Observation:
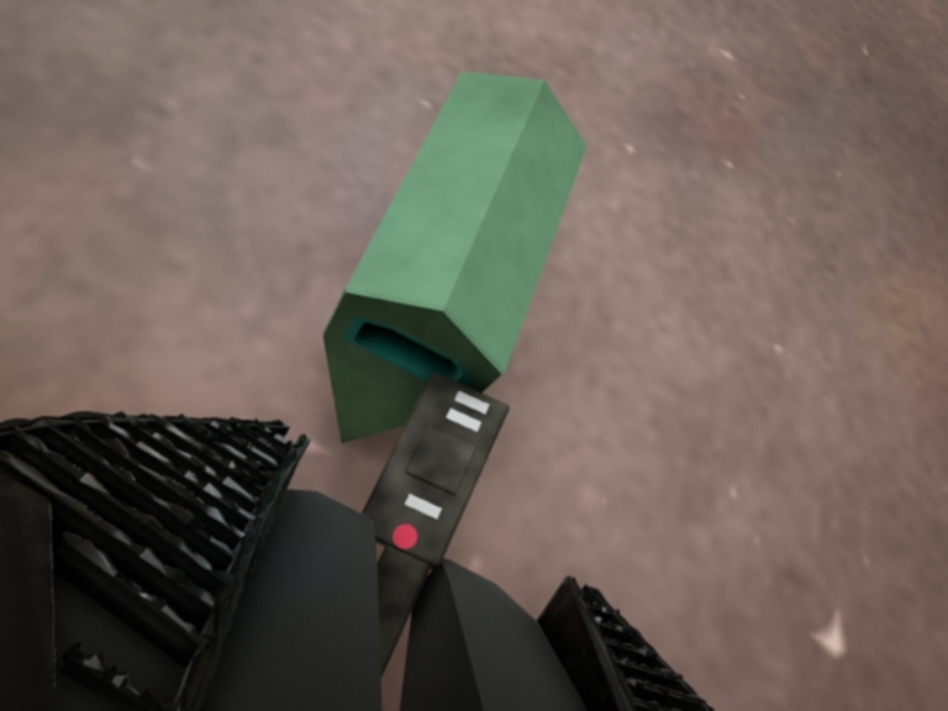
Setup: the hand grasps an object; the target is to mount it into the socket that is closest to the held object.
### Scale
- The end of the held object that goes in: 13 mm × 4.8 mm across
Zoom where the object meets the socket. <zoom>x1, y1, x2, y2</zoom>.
<zoom>280, 280, 710, 710</zoom>
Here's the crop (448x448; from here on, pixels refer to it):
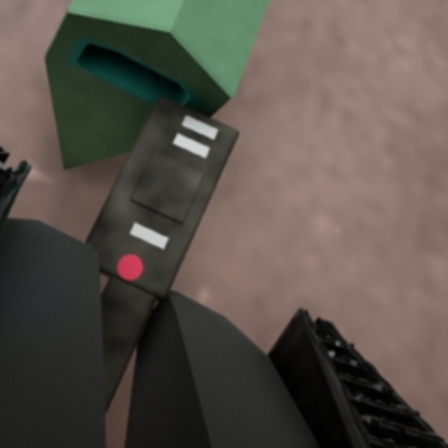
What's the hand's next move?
Tilt the object's back end 3° to the right and 9° toward the viewer, pivoting on its leading end. Twist it 14° clockwise, as seen from its back end. Shift the object 11 mm to the left and 2 mm toward the viewer. Then push it straight in.
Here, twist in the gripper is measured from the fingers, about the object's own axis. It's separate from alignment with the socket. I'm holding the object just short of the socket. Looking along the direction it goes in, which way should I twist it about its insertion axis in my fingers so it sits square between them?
Clockwise
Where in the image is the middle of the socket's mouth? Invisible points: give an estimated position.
(134, 77)
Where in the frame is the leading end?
(198, 116)
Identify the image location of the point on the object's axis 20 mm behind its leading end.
(139, 241)
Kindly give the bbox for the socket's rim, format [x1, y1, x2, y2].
[77, 43, 190, 112]
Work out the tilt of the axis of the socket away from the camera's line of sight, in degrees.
60
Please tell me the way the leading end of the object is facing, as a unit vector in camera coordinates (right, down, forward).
[0.40, -0.83, 0.38]
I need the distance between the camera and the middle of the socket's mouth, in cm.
11.8 cm
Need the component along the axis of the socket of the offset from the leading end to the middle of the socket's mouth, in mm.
1
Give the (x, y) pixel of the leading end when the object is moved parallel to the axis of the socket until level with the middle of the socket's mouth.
(200, 112)
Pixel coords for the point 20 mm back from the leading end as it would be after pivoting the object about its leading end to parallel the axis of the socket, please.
(151, 239)
